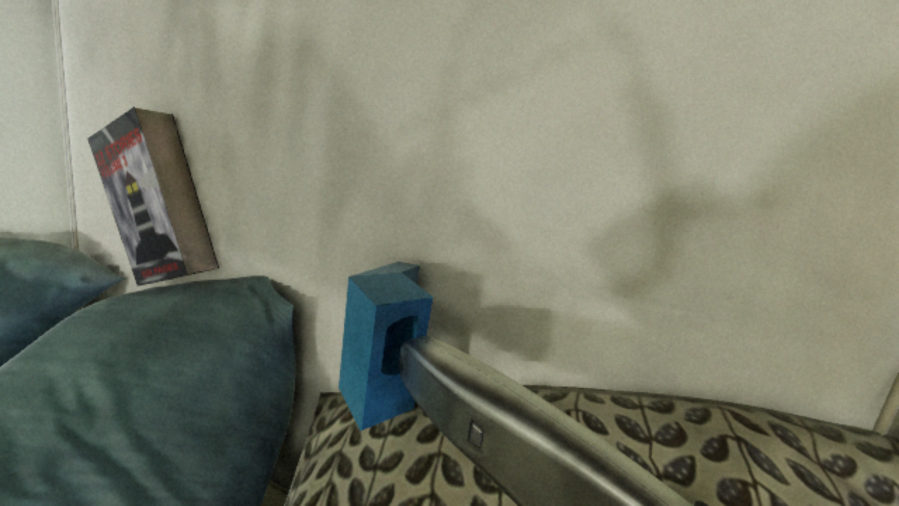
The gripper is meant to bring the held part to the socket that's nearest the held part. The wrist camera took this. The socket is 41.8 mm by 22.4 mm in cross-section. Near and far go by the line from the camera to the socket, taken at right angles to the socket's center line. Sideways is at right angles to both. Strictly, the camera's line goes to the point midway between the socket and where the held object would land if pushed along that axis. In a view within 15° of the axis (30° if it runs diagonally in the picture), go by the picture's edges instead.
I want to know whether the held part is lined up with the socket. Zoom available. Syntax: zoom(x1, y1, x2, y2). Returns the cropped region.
zoom(260, 176, 590, 506)
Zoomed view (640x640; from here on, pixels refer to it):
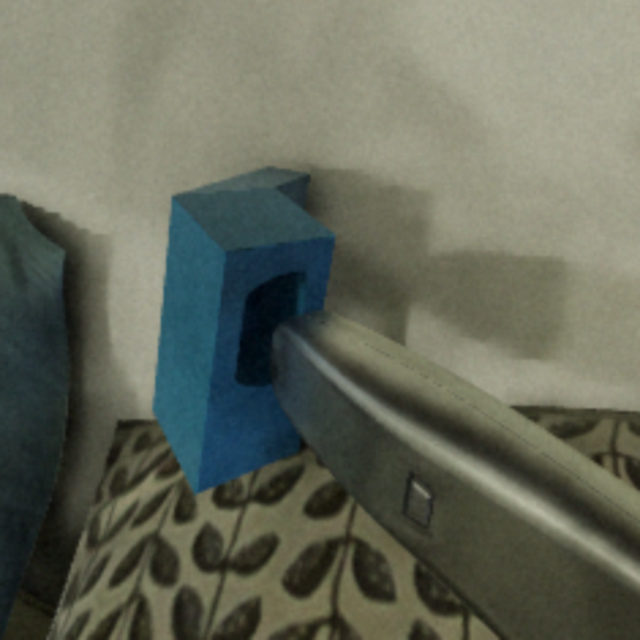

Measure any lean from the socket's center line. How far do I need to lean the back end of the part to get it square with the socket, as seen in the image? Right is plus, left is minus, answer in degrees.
-6°

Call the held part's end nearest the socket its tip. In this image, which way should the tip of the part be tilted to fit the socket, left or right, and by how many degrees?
Right, 6 degrees

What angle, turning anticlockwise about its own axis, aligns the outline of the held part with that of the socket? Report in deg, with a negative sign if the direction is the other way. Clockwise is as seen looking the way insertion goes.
-1

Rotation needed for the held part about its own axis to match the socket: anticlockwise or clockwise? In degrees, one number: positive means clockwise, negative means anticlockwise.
1

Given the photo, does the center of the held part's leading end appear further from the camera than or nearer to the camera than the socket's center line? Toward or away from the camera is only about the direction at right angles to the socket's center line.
further

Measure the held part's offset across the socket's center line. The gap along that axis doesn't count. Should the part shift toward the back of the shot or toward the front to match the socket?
Toward the front
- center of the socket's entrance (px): (271, 332)
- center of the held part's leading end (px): (282, 343)
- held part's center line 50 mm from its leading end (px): (388, 435)
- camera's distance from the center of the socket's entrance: 20.1 cm
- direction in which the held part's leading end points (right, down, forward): [-0.66, -0.26, 0.70]
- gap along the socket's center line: 2.4 mm
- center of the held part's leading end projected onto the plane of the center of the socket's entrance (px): (279, 339)
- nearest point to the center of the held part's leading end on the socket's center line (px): (275, 336)
